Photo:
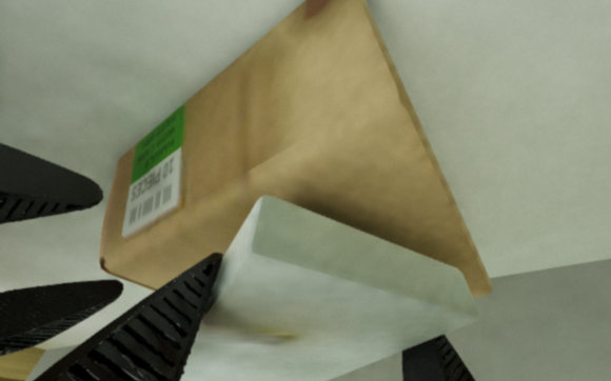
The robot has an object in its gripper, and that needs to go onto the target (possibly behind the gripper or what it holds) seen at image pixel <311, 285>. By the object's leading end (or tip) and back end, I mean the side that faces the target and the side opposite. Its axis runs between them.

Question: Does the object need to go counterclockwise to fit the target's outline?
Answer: No
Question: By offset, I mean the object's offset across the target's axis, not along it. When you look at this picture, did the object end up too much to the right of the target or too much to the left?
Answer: left
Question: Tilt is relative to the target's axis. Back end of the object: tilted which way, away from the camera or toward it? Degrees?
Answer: Toward the camera, 2°
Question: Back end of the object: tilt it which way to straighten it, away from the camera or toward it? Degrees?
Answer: Away from the camera, 2°
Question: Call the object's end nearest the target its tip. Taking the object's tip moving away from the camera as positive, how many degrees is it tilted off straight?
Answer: 2°
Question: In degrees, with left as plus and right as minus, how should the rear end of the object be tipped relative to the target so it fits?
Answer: +2°
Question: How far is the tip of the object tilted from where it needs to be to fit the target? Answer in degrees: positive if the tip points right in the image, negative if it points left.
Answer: -2°
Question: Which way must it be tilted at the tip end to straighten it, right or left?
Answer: right
